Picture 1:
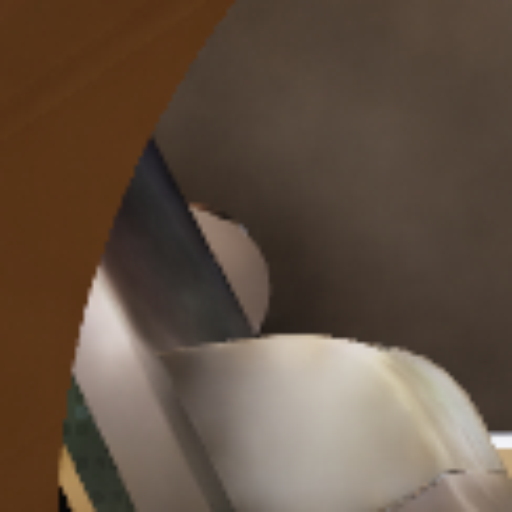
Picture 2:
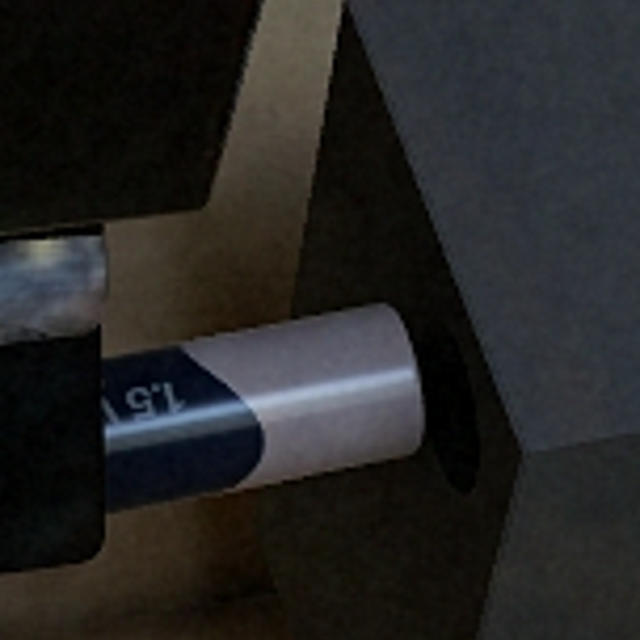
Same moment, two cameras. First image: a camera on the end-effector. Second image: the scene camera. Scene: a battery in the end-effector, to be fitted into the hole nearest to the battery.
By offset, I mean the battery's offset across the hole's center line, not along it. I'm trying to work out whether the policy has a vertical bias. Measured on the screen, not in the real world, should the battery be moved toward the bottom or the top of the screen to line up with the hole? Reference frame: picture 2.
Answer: Bottom
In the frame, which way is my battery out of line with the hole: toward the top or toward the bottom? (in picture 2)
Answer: top
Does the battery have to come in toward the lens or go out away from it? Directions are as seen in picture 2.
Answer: in
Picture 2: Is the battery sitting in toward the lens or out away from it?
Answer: out
